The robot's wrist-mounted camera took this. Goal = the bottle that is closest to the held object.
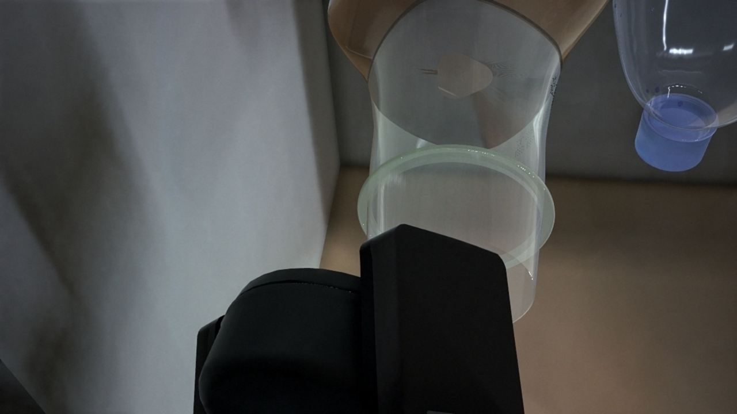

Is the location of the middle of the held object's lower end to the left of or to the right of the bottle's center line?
Left

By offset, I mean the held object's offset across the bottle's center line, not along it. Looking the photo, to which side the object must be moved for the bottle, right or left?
Right

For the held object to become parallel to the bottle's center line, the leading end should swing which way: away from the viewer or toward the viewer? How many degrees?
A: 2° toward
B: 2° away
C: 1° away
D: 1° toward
A

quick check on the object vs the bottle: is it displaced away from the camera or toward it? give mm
toward the camera, 9.0 mm

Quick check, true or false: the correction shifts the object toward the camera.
False

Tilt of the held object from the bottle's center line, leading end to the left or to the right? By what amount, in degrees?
11° right

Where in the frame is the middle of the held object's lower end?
(352, 349)

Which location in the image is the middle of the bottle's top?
(449, 293)

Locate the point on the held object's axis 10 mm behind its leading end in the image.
(330, 404)

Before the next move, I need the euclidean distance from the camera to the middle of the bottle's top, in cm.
13.5 cm

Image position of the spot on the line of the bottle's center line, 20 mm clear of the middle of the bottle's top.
(443, 393)

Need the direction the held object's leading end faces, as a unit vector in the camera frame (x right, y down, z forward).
[0.30, -0.70, 0.65]

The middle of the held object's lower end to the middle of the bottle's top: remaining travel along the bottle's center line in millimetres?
18.8 mm

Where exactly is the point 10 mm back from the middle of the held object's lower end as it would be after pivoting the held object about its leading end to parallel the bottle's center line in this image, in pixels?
(343, 408)

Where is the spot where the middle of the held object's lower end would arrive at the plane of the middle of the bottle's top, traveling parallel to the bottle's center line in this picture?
(366, 254)

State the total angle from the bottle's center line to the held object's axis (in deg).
11
